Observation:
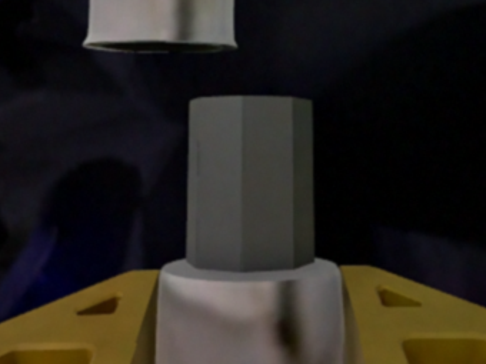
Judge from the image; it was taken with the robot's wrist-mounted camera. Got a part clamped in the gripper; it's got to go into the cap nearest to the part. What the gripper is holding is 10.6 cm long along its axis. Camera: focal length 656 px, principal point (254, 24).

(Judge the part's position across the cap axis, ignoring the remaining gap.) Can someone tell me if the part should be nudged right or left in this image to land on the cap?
It should be nudged left.

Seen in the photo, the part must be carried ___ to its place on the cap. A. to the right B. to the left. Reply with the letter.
B

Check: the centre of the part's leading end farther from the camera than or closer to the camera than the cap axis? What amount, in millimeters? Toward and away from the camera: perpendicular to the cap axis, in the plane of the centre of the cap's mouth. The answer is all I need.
Closer, 8 mm

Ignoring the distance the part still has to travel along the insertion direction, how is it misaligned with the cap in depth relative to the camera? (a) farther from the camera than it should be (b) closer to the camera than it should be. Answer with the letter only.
b
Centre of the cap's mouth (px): (161, 47)
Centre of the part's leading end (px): (250, 99)
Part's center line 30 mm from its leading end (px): (251, 326)
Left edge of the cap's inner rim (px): (99, 46)
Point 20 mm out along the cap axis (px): (159, 180)
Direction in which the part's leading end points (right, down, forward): [-0.01, -0.98, 0.20]
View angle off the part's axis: 85 deg
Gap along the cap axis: 8 mm
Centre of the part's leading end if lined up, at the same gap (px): (160, 99)
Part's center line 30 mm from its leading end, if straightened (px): (249, 320)
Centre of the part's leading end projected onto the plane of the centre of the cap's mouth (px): (250, 43)
